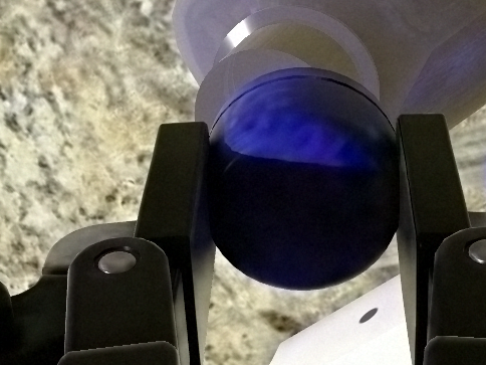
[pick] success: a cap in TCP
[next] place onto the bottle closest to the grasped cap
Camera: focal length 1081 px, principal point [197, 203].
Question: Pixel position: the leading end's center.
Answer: [302, 154]
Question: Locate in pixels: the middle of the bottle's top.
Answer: [266, 122]
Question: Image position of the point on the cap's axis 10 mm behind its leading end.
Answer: [301, 185]
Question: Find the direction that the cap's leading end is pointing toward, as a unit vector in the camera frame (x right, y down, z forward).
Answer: [0.09, -0.51, 0.86]
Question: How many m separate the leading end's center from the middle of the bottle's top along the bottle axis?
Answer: 0.0077 m
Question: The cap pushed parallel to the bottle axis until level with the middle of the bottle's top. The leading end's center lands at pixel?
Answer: [313, 137]
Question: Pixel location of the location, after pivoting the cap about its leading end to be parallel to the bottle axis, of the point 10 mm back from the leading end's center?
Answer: [285, 178]
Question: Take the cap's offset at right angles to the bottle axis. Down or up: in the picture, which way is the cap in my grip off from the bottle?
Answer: down
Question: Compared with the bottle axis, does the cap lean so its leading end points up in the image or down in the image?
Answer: up
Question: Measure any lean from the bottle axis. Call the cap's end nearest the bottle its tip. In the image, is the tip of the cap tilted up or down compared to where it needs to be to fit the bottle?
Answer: up
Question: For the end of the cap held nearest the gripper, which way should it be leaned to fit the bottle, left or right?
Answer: left
